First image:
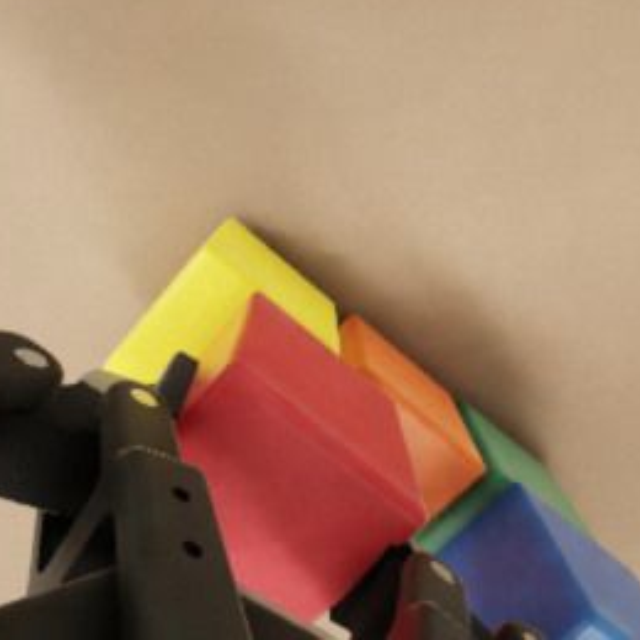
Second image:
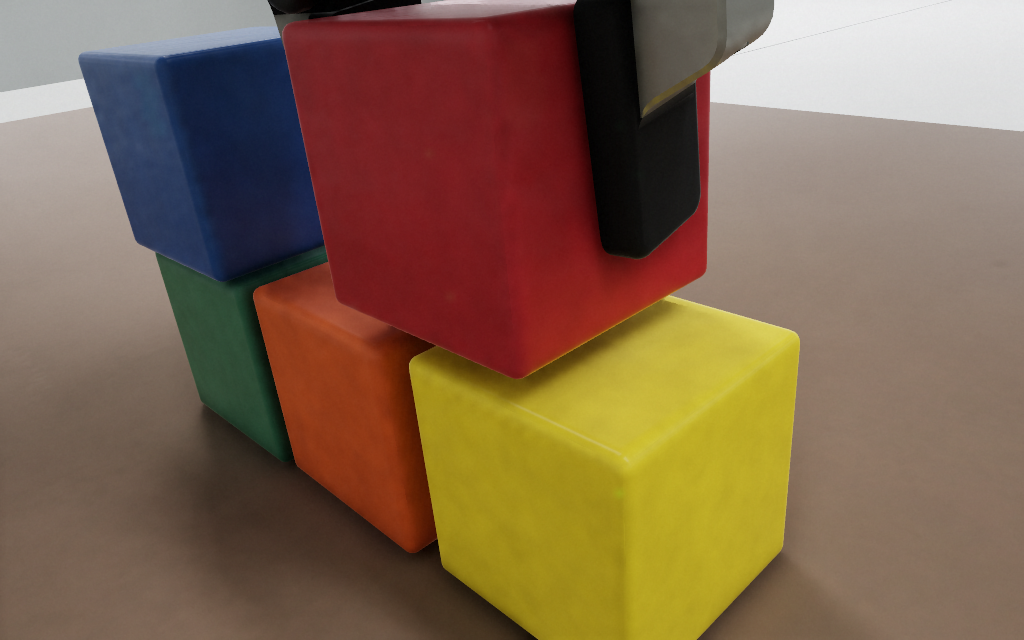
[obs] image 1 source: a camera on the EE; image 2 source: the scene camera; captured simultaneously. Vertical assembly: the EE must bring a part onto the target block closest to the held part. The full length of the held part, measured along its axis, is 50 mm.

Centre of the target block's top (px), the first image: (219, 364)
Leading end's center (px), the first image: (269, 407)
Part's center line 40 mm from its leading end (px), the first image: (255, 498)
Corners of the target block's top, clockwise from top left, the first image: (205, 243), (342, 357), (231, 472), (99, 370)
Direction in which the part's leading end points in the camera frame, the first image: [0.05, -0.27, 0.96]
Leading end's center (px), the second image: (519, 291)
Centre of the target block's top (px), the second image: (601, 343)
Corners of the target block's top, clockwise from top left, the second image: (403, 357), (587, 268), (804, 329), (623, 465)
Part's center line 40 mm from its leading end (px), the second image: (498, 66)
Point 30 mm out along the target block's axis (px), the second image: (593, 175)
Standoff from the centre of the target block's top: 6.2 mm
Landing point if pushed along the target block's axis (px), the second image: (522, 321)
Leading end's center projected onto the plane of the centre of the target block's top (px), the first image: (271, 397)
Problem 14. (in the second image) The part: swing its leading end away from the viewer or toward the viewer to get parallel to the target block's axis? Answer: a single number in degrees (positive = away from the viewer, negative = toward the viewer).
0
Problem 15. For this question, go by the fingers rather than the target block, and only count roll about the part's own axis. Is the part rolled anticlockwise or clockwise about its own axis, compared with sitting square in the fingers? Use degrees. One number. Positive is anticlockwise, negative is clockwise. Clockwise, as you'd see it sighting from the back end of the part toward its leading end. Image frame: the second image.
-8
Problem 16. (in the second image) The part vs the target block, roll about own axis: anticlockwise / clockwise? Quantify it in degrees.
0 degrees
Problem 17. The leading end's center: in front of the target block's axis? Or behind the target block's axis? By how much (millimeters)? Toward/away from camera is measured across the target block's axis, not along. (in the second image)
Behind, 11.0 mm
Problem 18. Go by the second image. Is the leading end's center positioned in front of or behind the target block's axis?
Behind
